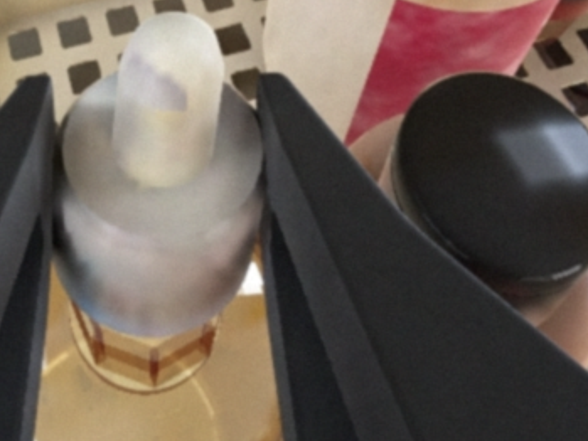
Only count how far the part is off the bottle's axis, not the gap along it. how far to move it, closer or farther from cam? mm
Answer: closer, 3.1 mm

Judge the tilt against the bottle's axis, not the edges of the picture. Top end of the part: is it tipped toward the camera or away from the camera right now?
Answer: away

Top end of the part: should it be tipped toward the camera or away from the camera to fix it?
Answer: toward

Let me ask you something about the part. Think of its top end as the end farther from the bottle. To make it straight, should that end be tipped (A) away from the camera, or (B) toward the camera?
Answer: B
